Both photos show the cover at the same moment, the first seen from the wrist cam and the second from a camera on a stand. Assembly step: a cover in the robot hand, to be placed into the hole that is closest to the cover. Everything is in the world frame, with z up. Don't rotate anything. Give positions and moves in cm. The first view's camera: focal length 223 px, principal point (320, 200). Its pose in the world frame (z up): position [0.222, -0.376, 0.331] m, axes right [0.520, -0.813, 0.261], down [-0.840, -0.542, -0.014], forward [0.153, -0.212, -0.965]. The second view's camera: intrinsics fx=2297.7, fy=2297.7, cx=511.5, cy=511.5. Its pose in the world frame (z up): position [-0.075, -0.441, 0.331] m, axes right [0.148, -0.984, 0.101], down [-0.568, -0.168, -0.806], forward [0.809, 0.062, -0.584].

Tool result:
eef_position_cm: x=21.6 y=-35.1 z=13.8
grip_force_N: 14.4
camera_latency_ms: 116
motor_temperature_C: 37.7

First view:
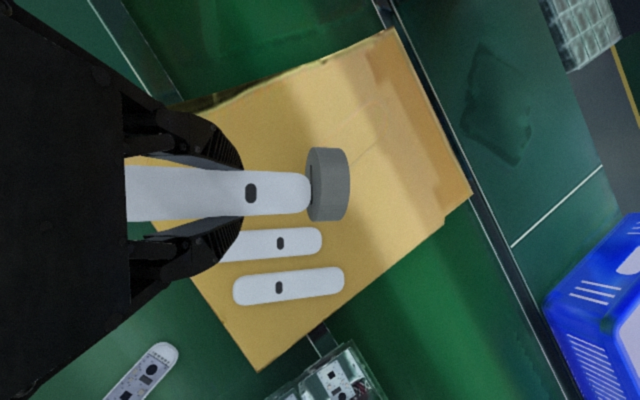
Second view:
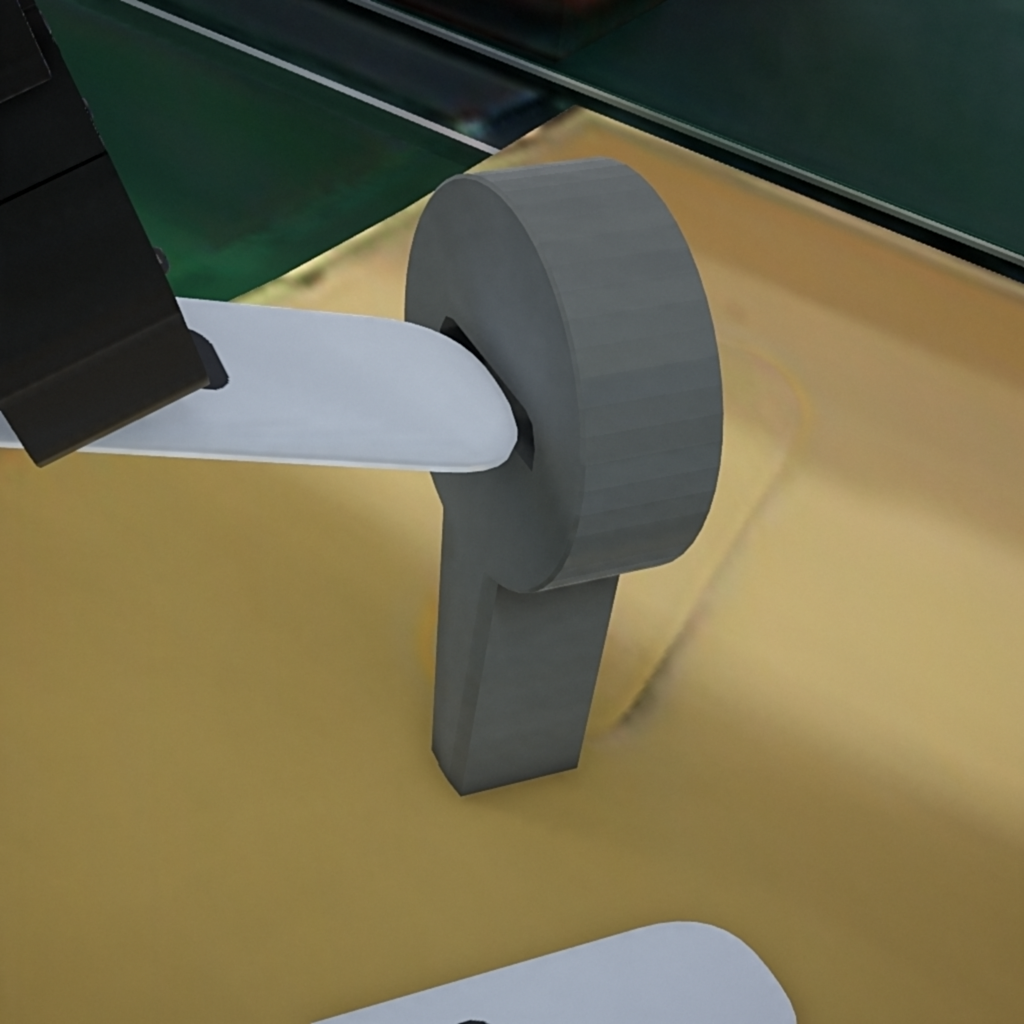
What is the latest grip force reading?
14.4 N
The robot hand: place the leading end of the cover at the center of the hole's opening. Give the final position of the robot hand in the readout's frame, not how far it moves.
x=22.4 y=-34.7 z=13.5
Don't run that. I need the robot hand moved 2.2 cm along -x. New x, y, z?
x=19.4 y=-35.1 z=13.8
